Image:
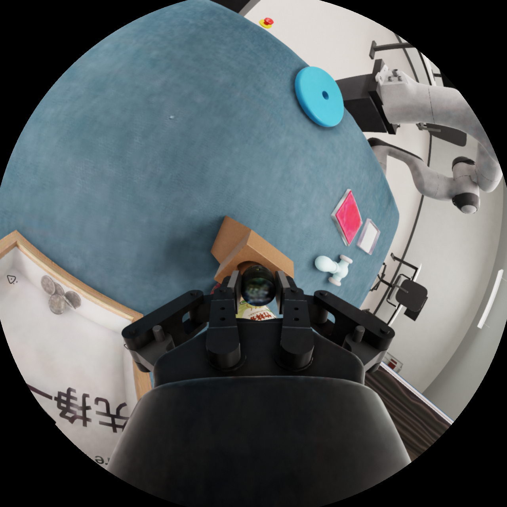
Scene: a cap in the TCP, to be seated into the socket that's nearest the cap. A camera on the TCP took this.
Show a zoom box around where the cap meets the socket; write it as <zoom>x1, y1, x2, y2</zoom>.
<zoom>200, 210, 300, 310</zoom>
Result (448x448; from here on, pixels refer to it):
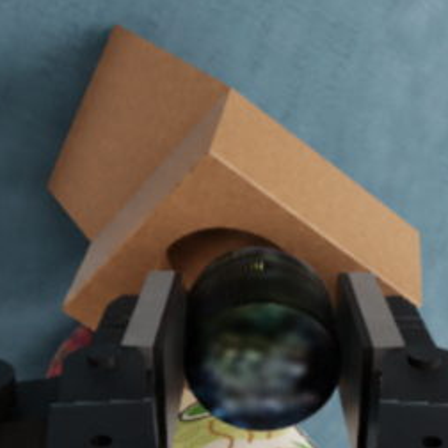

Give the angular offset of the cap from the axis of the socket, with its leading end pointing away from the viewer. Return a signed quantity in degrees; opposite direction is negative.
12

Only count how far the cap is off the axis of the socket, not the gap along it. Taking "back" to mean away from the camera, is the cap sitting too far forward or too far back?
too far forward

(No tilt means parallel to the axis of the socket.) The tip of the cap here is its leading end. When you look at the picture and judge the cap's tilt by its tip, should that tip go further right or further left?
The tip should go further right.

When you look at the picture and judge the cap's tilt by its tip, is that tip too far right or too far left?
The tip is too far left.

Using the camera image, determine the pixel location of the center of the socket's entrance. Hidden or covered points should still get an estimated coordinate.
(231,292)

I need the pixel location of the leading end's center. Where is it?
(259,311)

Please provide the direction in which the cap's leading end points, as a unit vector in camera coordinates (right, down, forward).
[-0.01, -0.42, 0.91]

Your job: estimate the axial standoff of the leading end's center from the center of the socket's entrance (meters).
0.0069 m

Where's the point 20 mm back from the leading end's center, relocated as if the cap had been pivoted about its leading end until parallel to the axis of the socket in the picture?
(245,384)

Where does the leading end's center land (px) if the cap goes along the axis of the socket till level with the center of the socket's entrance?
(263,288)

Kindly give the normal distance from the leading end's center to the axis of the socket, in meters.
0.0072 m
